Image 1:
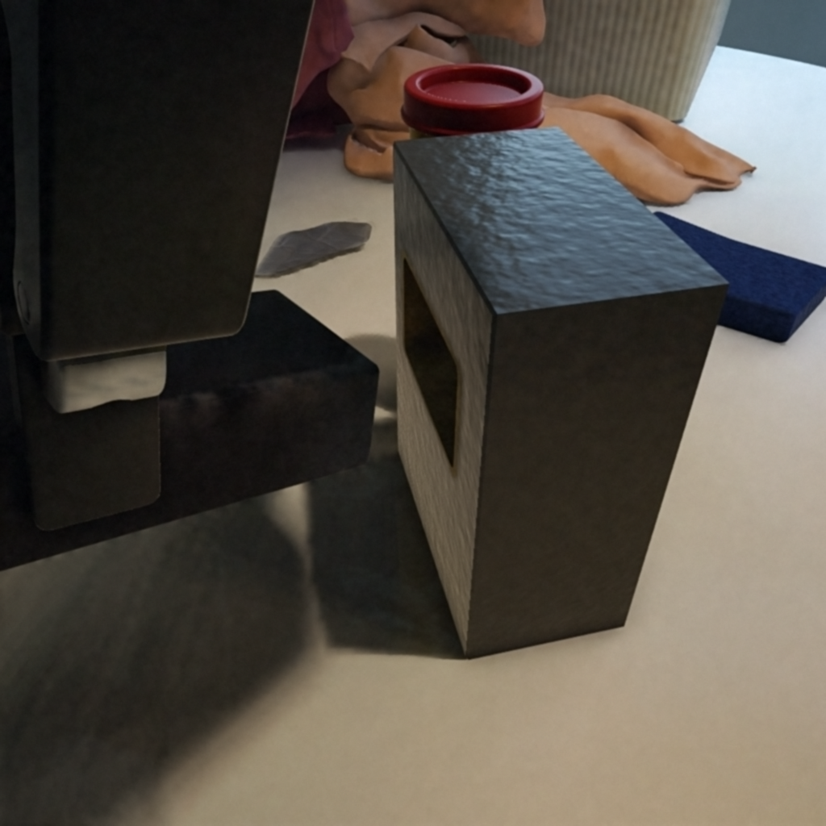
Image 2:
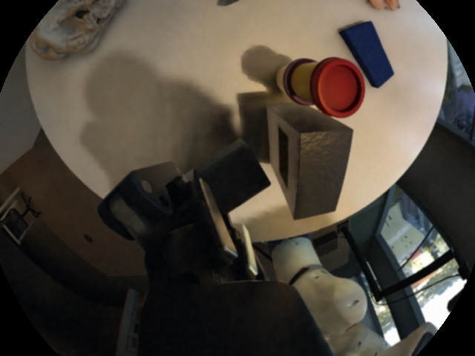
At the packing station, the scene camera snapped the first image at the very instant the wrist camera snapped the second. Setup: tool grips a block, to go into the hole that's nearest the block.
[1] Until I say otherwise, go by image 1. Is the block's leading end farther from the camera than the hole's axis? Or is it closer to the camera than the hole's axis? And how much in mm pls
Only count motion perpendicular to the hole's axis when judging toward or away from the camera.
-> 0.0 mm
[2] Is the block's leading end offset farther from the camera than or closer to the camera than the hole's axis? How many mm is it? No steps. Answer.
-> 0.0 mm
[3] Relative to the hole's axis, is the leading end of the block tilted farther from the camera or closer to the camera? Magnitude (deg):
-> Farther, 25.1°
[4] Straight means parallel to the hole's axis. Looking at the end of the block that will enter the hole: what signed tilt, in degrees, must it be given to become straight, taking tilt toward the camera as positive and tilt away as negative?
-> 25.1°
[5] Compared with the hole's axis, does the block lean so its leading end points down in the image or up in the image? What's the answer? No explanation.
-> Up
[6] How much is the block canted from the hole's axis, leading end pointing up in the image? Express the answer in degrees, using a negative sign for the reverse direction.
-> 2.8
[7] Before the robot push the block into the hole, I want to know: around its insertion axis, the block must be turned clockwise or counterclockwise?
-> Clockwise
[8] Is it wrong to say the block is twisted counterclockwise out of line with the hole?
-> No
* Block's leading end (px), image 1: [323, 372]
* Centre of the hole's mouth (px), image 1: [427, 357]
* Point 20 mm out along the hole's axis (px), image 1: [351, 367]
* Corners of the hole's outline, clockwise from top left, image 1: [403, 253], [458, 368], [453, 472], [404, 348]
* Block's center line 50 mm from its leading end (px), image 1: [124, 411]
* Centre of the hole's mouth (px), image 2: [283, 156]
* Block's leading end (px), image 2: [256, 160]
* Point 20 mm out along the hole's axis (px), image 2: [263, 159]
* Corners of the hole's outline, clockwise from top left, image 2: [278, 125], [288, 137], [287, 188], [279, 171]
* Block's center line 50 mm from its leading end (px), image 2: [214, 188]
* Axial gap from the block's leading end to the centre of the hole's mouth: 27.1 mm
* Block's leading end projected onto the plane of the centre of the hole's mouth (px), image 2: [283, 156]
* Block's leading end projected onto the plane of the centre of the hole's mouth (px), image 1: [427, 357]
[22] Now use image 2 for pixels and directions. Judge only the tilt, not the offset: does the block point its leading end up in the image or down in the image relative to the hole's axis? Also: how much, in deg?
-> Up, 25.2°
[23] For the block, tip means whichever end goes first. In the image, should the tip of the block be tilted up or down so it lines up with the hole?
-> down
